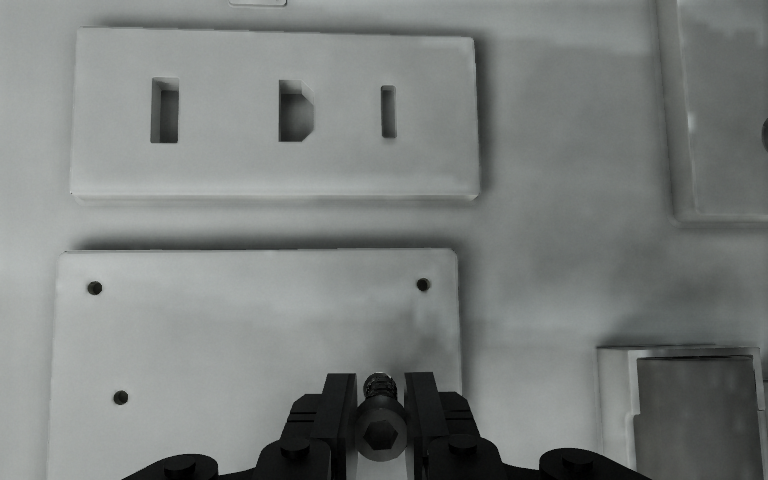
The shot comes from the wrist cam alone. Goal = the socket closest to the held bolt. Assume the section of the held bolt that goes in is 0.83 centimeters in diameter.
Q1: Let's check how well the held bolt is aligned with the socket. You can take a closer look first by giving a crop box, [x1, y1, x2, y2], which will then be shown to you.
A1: [340, 350, 440, 450]
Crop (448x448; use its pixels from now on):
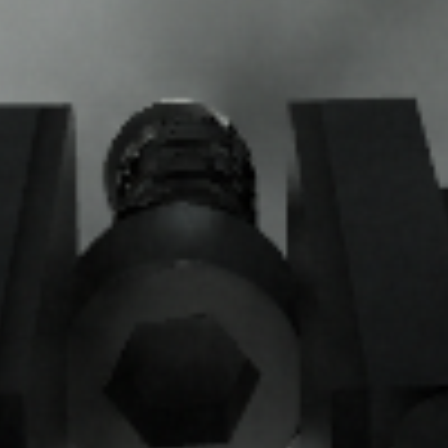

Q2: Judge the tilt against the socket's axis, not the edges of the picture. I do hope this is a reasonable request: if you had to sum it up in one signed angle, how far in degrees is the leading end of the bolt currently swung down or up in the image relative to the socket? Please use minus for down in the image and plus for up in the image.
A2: +16°

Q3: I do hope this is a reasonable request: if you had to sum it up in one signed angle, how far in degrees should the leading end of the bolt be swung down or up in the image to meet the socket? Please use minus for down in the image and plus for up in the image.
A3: -16°

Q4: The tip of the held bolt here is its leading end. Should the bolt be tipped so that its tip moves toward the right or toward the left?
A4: Its tip should move toward the left.
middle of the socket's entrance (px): (177, 174)
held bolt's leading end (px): (186, 178)
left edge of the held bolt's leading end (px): (116, 176)
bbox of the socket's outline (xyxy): [105, 101, 248, 248]
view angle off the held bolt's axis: 21°
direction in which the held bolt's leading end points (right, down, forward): [0.01, -0.13, 0.99]
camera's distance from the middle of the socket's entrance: 18.4 cm
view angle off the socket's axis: 7°

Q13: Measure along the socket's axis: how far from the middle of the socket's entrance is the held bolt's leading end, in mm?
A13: Hard to tell from nearly end-on: about 0 to 13 mm. A look from the side would help.
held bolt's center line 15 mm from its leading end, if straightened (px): (214, 202)
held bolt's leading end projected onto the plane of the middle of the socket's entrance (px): (176, 169)
